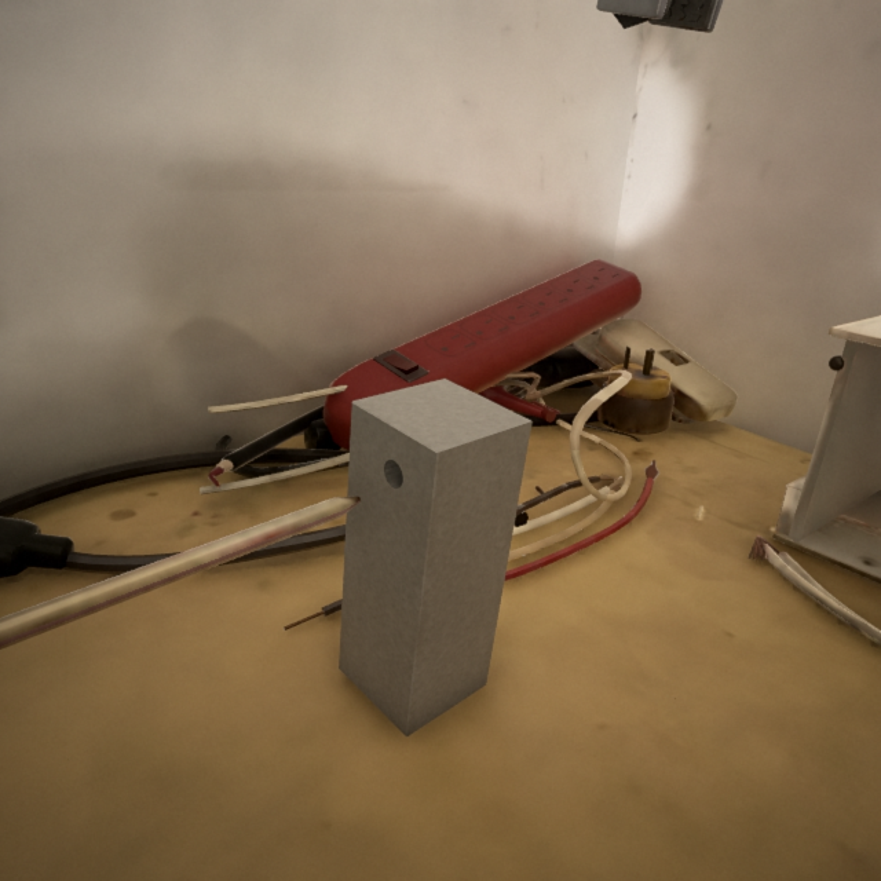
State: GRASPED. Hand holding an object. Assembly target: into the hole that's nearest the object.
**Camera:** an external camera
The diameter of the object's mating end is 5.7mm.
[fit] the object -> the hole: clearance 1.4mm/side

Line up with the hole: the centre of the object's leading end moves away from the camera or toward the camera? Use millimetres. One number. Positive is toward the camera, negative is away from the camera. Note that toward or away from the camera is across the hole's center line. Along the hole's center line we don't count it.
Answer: 9
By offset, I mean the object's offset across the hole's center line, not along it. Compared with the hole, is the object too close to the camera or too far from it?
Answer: Too far
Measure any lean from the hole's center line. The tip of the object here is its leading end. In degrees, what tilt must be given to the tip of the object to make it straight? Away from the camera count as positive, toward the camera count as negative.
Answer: -6°
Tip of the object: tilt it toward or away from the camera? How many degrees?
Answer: Toward, 6°
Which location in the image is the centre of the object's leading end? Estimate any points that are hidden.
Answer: (358, 499)
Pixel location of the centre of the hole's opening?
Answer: (393, 474)
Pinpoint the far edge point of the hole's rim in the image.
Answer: (385, 477)
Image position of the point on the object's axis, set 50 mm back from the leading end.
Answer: (198, 560)
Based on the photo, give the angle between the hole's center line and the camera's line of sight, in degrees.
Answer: 55 deg
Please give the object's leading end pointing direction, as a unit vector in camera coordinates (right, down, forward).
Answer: [0.66, -0.22, 0.71]
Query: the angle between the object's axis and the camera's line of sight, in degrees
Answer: 52 deg
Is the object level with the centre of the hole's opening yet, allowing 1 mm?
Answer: No
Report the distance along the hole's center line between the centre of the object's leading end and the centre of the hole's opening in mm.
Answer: 8 mm
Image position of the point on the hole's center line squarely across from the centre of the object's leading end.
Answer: (371, 481)
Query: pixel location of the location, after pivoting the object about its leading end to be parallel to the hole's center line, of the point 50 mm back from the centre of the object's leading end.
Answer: (189, 559)
